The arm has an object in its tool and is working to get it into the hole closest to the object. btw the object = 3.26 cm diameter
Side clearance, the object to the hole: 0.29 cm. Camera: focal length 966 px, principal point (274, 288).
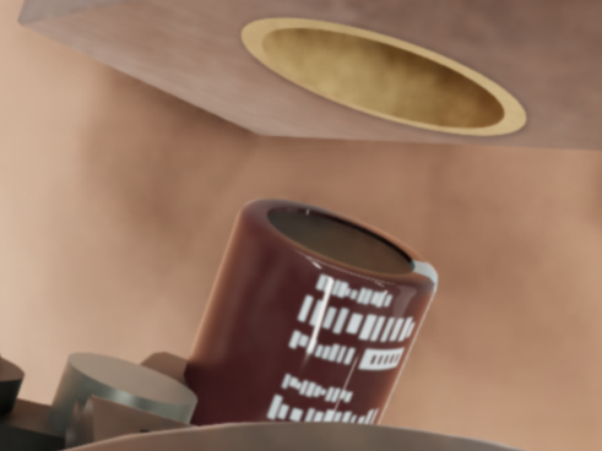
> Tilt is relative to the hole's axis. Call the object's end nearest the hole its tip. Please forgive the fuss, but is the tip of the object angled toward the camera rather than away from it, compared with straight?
Yes

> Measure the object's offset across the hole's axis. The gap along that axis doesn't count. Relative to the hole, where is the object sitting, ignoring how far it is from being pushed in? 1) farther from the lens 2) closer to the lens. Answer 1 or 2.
1

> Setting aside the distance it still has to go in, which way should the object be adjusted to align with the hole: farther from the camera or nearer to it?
Nearer

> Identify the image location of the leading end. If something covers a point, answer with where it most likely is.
(341, 237)

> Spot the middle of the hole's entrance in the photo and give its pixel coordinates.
(381, 82)

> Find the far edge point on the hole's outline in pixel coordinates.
(372, 110)

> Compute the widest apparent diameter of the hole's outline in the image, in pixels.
254

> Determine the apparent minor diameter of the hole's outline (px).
67

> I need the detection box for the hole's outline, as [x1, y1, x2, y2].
[262, 28, 503, 128]

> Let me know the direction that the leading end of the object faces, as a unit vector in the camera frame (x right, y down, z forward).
[0.32, -0.89, -0.33]

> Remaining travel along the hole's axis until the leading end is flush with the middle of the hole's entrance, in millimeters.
24.4 mm

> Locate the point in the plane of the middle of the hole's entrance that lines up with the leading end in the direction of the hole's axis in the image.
(390, 88)
